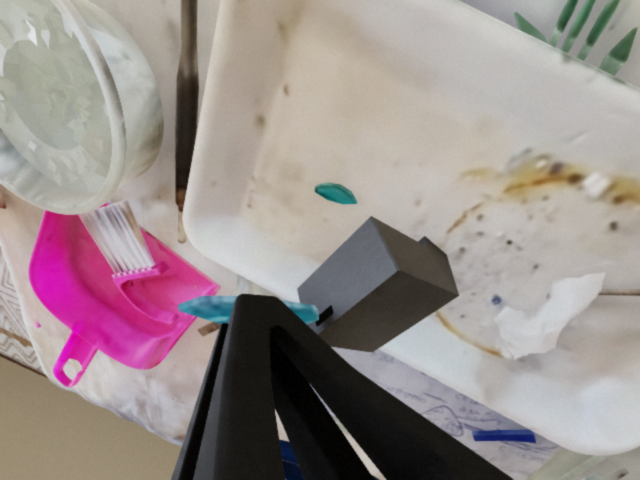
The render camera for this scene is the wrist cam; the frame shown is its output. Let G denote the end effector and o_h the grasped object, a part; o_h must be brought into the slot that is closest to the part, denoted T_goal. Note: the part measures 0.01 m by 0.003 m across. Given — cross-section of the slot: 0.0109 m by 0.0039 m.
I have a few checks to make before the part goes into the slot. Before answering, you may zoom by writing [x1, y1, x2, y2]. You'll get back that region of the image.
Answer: [260, 280, 360, 380]
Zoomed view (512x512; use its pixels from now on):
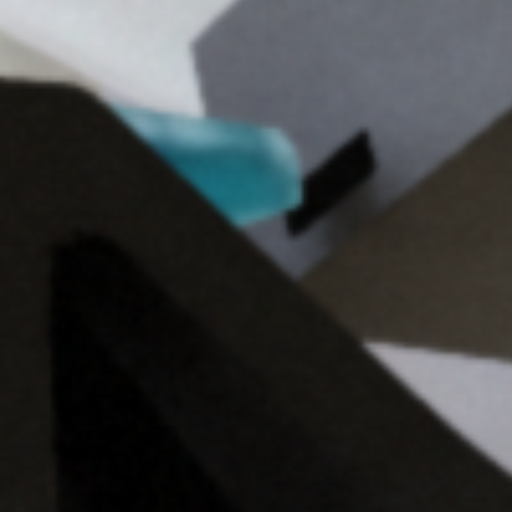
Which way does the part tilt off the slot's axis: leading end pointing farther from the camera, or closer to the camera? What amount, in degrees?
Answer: farther, 1°
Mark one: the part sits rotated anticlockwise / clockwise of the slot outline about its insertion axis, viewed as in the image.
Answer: anticlockwise
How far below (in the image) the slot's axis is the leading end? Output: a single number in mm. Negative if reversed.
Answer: 0
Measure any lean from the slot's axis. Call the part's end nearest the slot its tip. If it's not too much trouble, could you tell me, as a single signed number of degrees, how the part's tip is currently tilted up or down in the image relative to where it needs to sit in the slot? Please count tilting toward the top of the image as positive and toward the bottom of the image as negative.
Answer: +6°
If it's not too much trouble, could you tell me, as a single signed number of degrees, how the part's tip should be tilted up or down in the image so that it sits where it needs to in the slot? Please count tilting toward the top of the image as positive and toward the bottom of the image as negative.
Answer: -6°
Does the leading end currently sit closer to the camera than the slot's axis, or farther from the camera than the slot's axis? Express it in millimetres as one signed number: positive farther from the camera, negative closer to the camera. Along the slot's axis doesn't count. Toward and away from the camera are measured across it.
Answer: 0
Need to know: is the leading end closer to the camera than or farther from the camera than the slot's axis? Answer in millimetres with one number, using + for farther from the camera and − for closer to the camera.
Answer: 0
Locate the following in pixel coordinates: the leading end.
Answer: [298, 183]
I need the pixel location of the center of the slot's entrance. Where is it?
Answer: [327, 185]
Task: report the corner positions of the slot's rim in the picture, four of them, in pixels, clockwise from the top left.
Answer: [280, 198], [365, 126], [377, 170], [290, 242]
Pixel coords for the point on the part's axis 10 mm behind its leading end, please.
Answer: [191, 175]
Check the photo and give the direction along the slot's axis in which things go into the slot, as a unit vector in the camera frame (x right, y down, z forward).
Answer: [0.76, 0.32, 0.56]
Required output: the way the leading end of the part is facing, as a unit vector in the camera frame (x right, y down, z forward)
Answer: [0.77, 0.22, 0.60]
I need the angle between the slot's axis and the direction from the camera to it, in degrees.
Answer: 50°
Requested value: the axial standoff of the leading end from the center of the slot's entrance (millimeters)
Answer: 3 mm
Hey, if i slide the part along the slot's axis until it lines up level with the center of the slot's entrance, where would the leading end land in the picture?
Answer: [327, 190]
